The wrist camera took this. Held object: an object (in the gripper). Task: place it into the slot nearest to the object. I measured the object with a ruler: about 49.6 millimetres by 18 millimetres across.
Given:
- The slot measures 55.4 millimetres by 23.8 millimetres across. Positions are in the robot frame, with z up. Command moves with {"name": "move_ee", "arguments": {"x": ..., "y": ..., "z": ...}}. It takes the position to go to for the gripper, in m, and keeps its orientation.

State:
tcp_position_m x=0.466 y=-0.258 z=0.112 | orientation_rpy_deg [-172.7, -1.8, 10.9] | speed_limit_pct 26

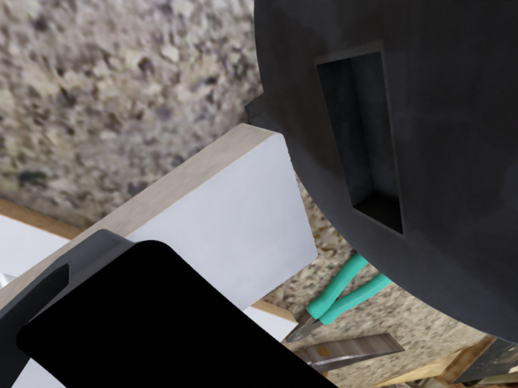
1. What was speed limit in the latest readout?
26%
